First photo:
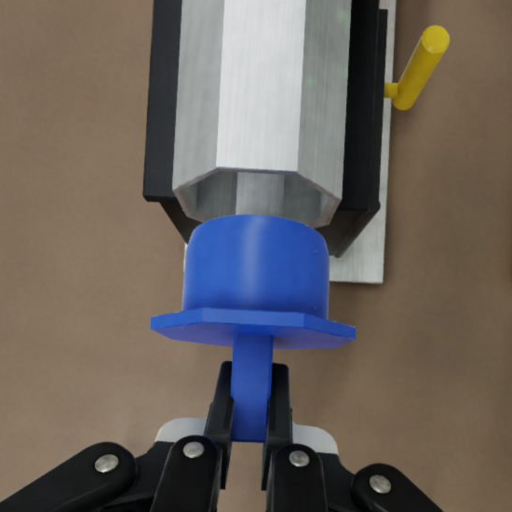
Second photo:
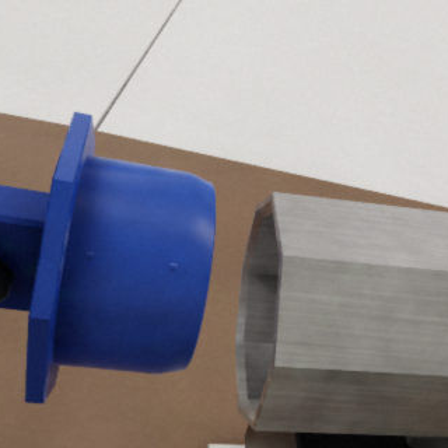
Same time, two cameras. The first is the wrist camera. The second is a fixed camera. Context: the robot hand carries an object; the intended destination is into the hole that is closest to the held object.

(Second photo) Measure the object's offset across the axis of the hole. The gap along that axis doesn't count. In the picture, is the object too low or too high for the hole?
It's too high in the picture.
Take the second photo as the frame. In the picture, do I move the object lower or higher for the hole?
Move it lower in the picture.
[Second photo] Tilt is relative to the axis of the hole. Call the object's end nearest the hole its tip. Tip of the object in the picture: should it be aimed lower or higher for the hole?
higher
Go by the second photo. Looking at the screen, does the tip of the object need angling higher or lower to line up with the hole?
Higher
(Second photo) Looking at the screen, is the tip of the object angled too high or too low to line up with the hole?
Too low
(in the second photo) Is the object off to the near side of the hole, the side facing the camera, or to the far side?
near
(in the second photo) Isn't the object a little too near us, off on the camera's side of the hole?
Yes
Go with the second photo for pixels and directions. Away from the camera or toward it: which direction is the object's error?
Toward the camera.
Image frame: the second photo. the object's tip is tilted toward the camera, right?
no
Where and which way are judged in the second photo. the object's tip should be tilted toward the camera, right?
yes
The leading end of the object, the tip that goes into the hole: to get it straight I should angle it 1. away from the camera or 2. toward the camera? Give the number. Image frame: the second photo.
2
